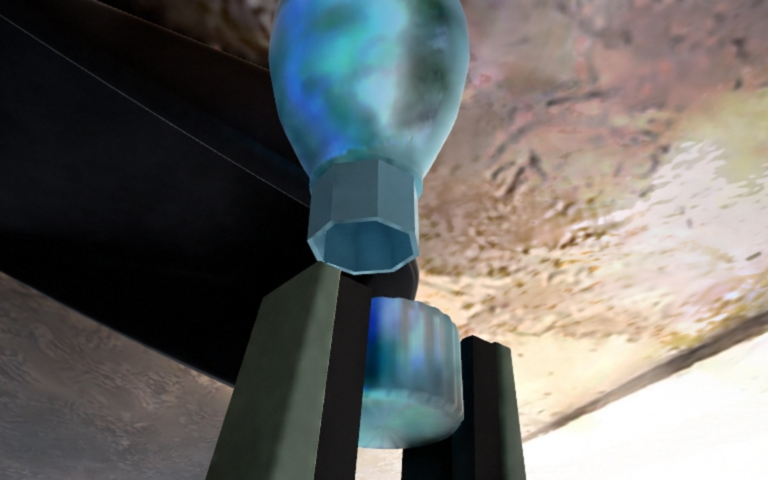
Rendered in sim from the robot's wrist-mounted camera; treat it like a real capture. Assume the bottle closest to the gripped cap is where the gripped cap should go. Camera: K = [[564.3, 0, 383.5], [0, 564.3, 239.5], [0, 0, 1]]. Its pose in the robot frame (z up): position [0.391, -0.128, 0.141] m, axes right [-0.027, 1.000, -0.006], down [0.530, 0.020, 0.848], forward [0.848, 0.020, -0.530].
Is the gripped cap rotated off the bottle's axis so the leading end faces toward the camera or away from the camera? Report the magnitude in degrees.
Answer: away, 6 degrees

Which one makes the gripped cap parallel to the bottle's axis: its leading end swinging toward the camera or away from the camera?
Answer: toward

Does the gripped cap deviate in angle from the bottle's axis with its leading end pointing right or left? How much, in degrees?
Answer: right, 1 degree

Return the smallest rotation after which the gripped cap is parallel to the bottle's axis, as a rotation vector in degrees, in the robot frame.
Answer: [-1, 6, 0]

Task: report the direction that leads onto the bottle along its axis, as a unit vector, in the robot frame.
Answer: [0.00, 0.00, -1.00]

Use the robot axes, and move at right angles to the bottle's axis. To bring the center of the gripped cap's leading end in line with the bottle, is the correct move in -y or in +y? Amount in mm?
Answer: -y, 5.0 mm

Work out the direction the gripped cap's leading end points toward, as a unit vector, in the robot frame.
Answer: [0.10, 0.01, -1.00]

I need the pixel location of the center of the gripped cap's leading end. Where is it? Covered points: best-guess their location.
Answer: x=385, y=335

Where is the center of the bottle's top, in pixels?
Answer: x=364, y=248

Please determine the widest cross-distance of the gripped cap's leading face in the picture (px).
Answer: 148 px

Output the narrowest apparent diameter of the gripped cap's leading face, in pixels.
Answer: 71 px

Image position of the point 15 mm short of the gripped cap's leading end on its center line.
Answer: x=383, y=402

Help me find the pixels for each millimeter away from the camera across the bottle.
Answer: 2.2

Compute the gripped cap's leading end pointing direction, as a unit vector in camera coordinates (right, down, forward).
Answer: [0.02, -0.79, 0.61]

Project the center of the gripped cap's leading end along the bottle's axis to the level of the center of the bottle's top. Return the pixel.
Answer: x=385, y=251

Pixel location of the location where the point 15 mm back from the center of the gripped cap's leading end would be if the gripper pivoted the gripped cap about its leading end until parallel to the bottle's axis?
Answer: x=384, y=404

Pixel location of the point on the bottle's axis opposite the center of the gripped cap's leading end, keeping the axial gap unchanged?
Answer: x=361, y=332
